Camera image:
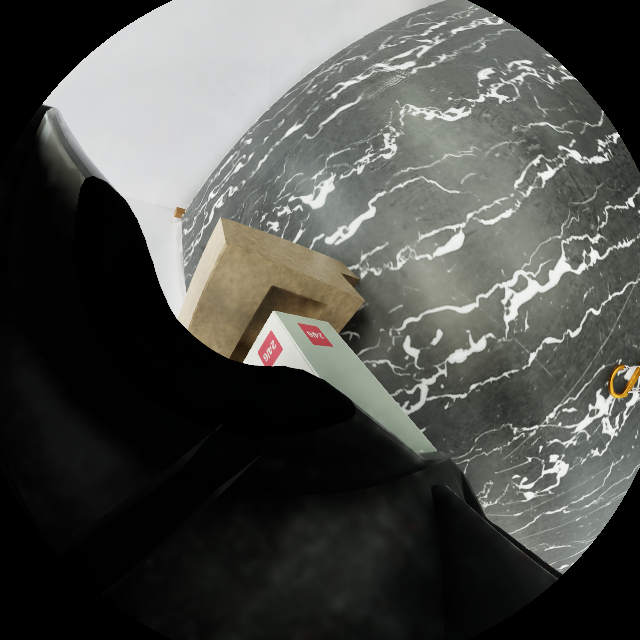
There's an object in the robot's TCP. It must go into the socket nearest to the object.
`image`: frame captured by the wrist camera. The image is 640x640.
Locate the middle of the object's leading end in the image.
(275, 357)
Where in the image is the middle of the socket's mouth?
(275, 334)
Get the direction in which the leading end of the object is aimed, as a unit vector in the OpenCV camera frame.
[-0.52, -0.62, 0.59]
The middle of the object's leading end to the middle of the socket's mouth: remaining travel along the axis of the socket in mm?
14 mm
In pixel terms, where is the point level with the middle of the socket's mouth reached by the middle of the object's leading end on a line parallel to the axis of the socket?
(268, 338)
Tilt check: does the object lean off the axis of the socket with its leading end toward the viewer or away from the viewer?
Toward
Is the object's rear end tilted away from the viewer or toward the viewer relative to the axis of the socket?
Away
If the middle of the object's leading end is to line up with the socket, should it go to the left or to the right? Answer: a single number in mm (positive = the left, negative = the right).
-4
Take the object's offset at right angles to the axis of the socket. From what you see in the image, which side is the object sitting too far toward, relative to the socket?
The left
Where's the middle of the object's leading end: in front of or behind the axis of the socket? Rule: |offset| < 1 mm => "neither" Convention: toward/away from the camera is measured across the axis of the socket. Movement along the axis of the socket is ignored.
neither
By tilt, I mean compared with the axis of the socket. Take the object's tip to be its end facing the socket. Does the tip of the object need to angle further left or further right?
Further right
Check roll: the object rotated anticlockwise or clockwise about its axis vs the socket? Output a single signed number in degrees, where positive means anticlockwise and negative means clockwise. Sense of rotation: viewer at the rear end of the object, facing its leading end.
-0.7
